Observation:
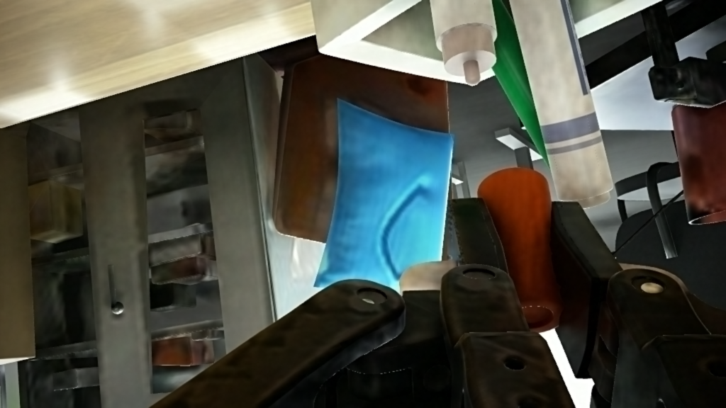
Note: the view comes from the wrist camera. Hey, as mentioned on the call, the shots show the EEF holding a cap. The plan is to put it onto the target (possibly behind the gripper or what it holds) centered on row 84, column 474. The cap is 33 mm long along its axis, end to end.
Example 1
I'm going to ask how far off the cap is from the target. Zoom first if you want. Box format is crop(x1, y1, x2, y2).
crop(370, 60, 660, 350)
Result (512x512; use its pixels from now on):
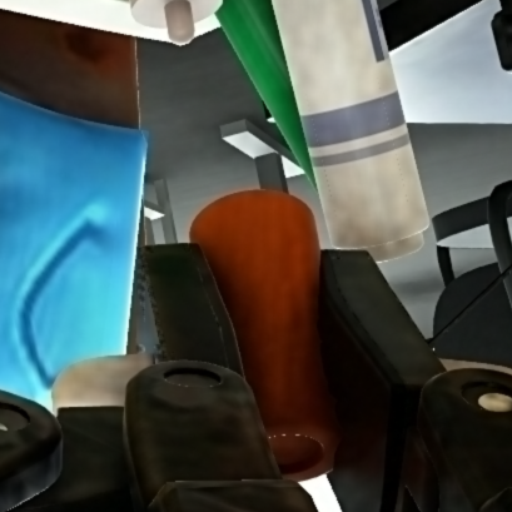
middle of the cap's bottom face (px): [251, 229]
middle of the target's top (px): [183, 42]
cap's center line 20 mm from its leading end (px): [270, 359]
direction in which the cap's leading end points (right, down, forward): [0.01, -0.78, 0.62]
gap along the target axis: 25 mm
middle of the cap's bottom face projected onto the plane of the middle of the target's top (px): [214, 42]
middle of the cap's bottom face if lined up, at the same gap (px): [220, 231]

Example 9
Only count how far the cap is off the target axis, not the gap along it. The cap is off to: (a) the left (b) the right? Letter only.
b

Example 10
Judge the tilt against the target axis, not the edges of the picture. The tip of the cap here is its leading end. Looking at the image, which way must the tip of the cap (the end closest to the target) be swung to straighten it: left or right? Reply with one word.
left

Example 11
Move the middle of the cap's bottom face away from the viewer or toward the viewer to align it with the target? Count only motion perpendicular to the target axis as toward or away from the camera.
toward

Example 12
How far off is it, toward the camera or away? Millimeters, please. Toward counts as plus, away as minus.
-3 mm

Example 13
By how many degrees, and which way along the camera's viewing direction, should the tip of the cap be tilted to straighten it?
28° toward the camera

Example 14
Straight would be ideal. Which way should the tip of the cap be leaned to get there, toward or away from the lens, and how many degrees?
Toward the lens, 28°
